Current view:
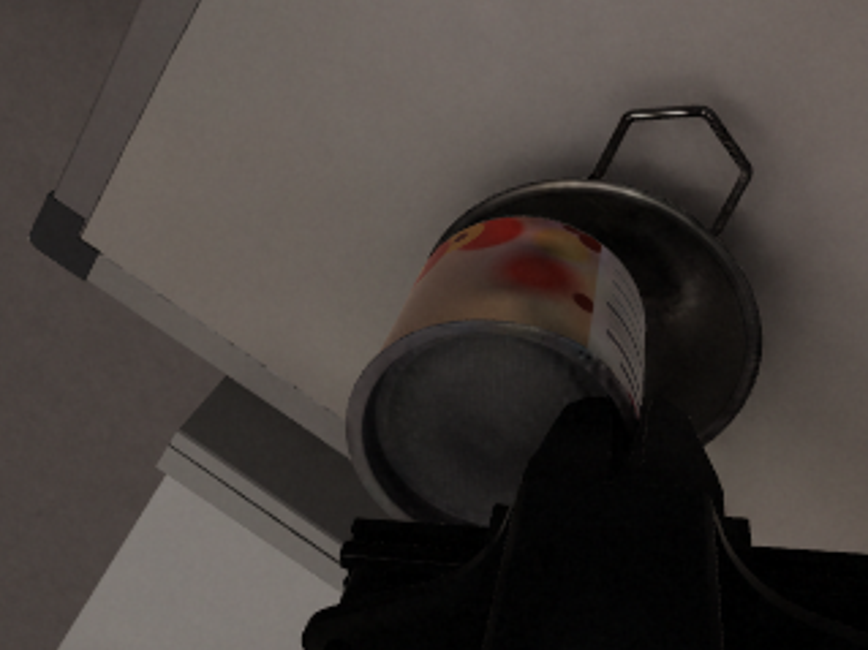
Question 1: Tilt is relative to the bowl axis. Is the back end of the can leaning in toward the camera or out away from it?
toward
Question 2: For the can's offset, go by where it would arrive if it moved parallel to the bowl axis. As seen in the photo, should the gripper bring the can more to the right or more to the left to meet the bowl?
It should bring it more to the right.
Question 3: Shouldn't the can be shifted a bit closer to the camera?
No
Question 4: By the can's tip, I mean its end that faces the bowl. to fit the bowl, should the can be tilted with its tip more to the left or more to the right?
right
